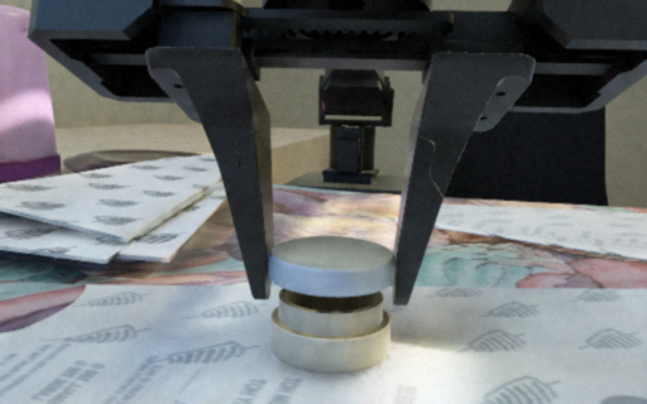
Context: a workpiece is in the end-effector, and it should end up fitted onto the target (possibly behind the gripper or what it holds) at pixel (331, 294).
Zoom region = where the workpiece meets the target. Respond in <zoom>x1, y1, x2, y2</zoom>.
<zoom>220, 190, 430, 400</zoom>
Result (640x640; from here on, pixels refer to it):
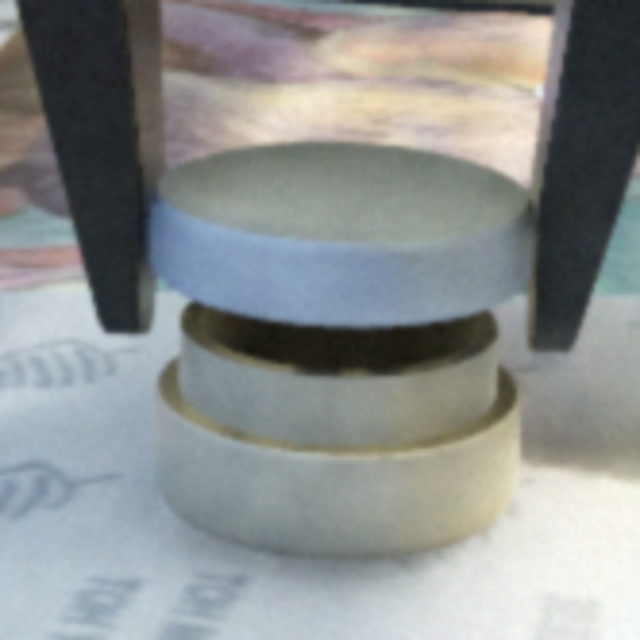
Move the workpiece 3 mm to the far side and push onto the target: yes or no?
Yes. It's already straight, so go ahead.
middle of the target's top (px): (339, 319)
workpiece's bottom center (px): (340, 263)
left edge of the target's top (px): (179, 315)
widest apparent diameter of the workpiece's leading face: 382 px
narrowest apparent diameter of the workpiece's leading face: 117 px
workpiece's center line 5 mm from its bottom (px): (342, 217)
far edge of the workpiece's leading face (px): (342, 210)
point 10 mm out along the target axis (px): (341, 229)
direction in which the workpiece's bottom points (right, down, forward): [-0.03, 0.98, 0.18]
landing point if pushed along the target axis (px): (338, 328)
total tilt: 1°
